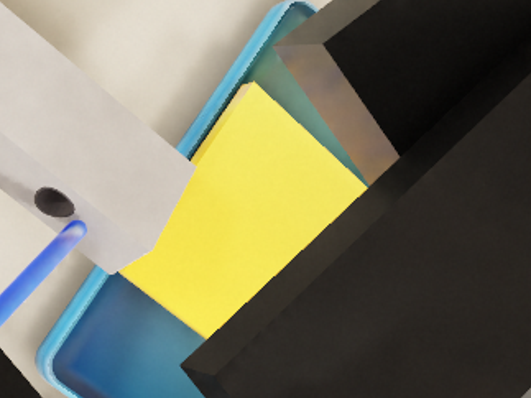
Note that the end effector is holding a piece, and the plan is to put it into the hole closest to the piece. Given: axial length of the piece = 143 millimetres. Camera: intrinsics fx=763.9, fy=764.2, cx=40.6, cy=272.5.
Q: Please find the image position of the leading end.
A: (79, 225)

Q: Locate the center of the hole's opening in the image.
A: (53, 203)

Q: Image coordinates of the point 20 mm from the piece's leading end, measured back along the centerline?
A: (42, 265)

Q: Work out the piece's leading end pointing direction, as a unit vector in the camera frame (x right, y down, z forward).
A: [0.54, -0.58, 0.61]

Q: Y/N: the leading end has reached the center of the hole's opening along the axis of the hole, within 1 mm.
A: yes

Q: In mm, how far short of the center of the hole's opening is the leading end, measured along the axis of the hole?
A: 0.5 mm

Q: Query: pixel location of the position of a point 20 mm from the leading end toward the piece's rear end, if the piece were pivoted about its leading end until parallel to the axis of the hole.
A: (48, 277)

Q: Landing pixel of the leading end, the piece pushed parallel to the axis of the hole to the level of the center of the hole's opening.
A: (80, 224)

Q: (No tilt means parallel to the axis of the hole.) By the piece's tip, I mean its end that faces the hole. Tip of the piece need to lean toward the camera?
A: Yes

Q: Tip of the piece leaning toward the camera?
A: No

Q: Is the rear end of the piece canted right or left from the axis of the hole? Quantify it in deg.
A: 9° left

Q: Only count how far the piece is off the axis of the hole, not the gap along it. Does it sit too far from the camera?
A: Yes.
